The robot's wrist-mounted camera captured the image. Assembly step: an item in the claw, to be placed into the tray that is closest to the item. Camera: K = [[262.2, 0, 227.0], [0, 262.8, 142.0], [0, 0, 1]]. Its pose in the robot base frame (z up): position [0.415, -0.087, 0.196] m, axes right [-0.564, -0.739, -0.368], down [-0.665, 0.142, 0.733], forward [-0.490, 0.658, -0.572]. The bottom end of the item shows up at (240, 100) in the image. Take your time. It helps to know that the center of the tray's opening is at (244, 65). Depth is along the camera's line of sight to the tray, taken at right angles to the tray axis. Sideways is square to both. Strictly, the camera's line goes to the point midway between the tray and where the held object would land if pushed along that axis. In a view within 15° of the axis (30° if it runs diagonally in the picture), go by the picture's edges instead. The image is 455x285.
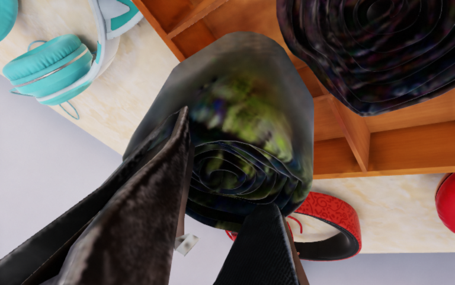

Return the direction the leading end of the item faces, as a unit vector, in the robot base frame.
[0.09, 0.14, -0.99]
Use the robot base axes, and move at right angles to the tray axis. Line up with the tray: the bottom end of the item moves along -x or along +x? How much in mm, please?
+x, 7 mm
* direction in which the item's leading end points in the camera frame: [0.21, -0.76, 0.62]
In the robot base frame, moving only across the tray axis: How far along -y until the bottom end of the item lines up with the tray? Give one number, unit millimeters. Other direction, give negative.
-6
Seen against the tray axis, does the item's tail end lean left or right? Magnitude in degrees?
right, 9°
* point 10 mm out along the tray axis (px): (239, 74)
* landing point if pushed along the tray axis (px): (256, 70)
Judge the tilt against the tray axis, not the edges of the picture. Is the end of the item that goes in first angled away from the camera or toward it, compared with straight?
away
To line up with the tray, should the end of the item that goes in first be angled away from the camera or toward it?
toward
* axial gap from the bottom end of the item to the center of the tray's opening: 32 mm
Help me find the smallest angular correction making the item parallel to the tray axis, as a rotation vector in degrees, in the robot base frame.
[-8, 5, 0]
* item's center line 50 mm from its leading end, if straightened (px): (207, 164)
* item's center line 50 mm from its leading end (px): (222, 167)
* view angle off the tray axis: 39°
